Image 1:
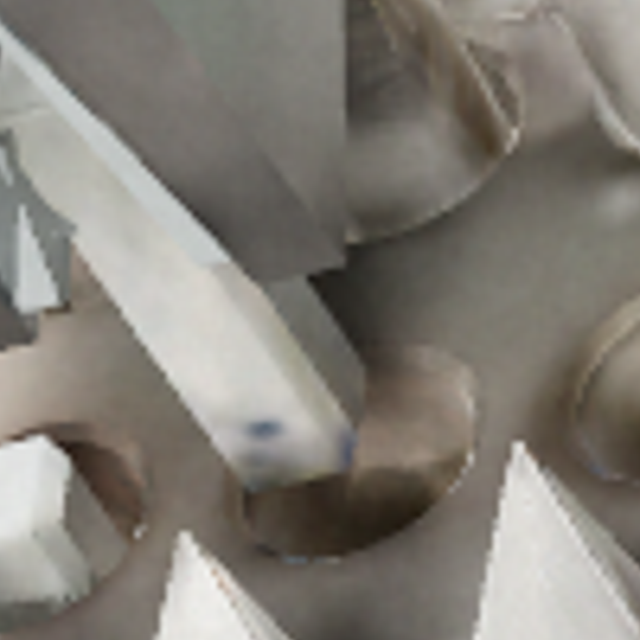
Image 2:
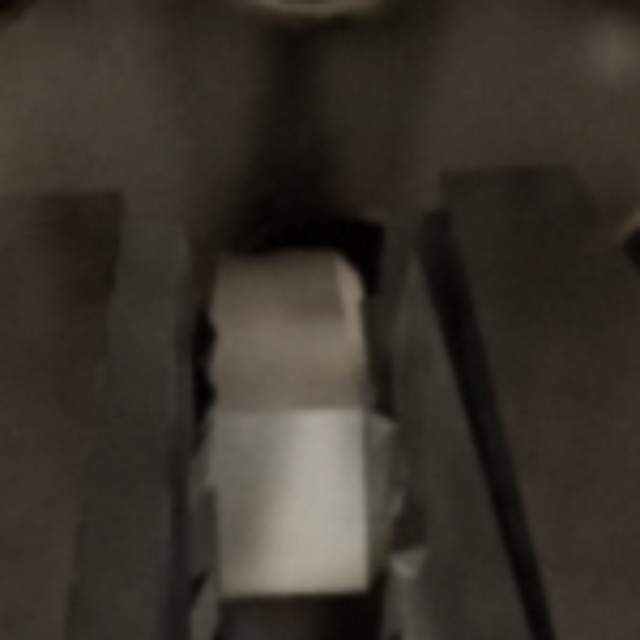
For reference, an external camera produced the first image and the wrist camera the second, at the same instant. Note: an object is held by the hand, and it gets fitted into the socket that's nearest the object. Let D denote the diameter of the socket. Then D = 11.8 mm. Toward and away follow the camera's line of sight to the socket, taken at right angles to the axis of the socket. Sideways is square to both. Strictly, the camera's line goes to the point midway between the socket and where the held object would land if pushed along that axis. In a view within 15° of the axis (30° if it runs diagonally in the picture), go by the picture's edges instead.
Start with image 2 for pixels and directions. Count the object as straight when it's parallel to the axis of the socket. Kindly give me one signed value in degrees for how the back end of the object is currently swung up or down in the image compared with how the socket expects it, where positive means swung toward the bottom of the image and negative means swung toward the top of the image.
+3°
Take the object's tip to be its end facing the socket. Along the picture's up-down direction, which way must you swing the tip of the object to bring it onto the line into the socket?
Downward
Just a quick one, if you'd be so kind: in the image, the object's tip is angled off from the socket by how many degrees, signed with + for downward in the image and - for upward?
-3°
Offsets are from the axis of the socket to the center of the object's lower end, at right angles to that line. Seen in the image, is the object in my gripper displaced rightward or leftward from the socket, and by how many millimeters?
Leftward, 2.1 mm
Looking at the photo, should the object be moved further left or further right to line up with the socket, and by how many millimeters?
Further right, 2.1 mm
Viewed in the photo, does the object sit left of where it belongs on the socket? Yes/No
Yes
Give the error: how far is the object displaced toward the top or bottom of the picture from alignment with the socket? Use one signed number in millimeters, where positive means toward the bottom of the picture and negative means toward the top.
-1.6 mm
